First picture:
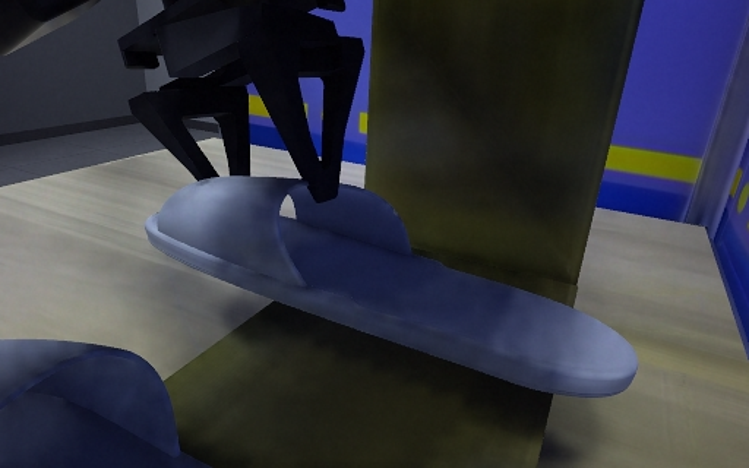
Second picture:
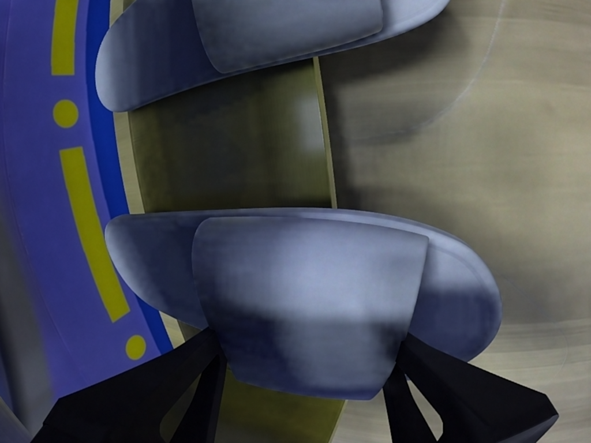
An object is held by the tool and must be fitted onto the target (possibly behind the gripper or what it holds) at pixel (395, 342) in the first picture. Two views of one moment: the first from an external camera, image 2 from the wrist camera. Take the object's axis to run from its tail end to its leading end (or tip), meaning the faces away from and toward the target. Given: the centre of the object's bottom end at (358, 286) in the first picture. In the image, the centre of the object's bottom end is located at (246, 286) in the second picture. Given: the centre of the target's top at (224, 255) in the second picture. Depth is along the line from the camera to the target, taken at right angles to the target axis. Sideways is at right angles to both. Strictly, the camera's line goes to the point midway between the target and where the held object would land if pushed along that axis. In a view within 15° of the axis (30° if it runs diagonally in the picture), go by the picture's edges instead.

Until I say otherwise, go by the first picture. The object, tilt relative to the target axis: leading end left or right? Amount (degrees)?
6° left

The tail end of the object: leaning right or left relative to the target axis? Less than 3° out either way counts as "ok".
Right

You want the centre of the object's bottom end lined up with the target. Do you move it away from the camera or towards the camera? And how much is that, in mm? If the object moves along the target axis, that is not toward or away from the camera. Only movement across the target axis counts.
20.2 mm towards

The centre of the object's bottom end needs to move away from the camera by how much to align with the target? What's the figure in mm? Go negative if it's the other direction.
-20.2

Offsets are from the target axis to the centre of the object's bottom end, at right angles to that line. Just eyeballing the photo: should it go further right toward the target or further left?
It should go further right.

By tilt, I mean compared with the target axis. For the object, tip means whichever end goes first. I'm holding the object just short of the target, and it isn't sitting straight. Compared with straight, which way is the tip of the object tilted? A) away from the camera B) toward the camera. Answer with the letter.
B

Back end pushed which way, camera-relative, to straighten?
Toward the camera.
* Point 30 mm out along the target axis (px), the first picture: (399, 288)
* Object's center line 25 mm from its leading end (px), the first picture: (365, 240)
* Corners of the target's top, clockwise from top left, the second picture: (127, 114), (311, 48), (346, 396), (191, 357)
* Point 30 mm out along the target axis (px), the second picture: (195, 275)
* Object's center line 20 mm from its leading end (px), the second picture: (228, 310)
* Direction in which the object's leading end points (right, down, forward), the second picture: [0.38, -0.47, 0.80]
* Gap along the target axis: 18.7 mm
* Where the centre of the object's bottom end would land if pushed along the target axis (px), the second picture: (262, 272)
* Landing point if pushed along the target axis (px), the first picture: (356, 317)
